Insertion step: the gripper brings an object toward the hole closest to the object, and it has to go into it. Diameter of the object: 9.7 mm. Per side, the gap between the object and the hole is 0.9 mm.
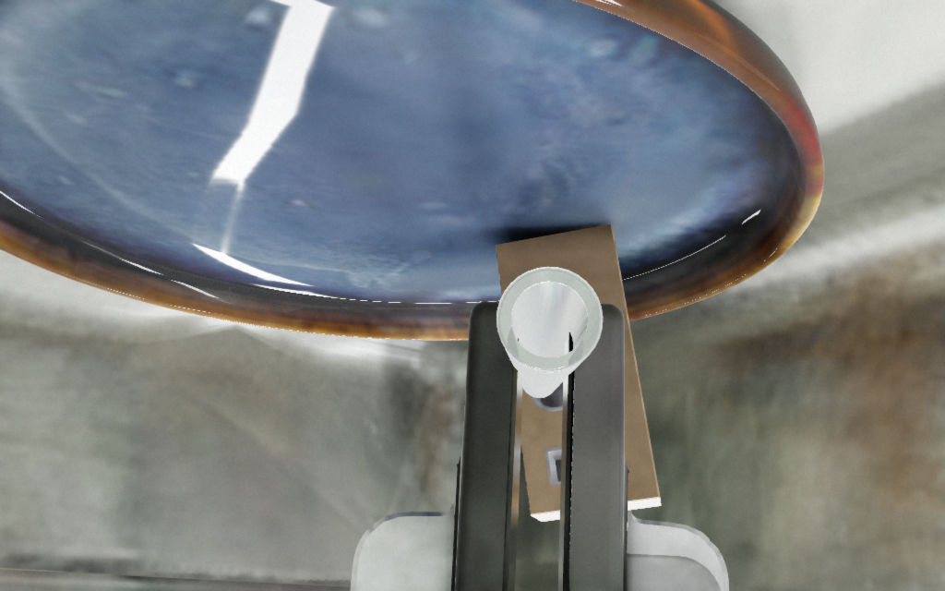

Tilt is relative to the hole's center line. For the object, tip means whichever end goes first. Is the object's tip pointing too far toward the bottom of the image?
No

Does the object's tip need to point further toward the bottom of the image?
Yes

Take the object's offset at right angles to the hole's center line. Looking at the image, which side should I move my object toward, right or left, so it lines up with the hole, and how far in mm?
Right, 2.9 mm

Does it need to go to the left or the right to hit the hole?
right

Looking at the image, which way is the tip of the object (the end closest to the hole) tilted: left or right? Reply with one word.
left
